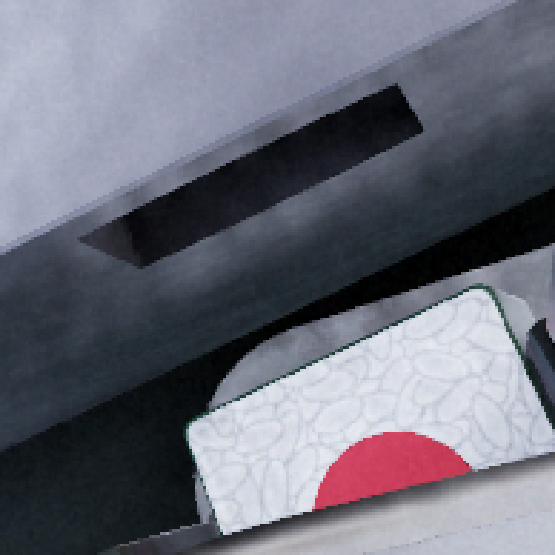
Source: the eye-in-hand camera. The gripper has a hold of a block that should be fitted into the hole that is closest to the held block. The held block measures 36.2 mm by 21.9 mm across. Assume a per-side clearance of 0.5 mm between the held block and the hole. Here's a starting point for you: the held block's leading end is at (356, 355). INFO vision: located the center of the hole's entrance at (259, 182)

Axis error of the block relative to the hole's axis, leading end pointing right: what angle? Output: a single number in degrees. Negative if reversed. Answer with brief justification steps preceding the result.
Leading end at (356, 355)
10 mm back along its center line: (393, 443)
If it were straight, that would be at (395, 442)
The difference has a component of 1.5 px left
At about 9.37 px/mm, that's 1.5 / 9.37 = 0.2 mm
Its back end leans asin(0.2 / 10) = 1° that way, so its leading end points right
So: 1
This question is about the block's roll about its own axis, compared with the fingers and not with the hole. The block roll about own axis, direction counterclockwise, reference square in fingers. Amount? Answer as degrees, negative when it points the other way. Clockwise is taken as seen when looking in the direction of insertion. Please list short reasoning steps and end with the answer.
Across its leading end, its midline runs from (214, 422) to (505, 285)
Square in the fingers, that would run from (210, 422) to (507, 286)
So it's rolled about 5° counterclockwise
So: 5
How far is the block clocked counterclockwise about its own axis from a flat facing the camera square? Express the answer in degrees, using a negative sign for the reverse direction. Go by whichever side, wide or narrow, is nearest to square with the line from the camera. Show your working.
Across its leading end, its midline runs from (214, 422) to (505, 285)
Square to the camera, that would run from (204, 421) to (508, 290)
So it's rolled about 14° counterclockwise
So: 14
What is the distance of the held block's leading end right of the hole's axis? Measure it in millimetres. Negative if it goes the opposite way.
2.2
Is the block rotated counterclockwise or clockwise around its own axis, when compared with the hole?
counterclockwise
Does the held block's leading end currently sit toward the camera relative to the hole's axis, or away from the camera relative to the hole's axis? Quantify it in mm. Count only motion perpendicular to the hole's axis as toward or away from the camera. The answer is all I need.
6.4 mm away
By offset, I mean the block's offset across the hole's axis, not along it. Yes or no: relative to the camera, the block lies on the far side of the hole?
Yes
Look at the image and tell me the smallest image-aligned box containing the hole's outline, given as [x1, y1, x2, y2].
[73, 81, 425, 269]
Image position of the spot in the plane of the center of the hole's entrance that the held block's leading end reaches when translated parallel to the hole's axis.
(283, 188)
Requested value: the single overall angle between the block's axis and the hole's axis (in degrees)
1
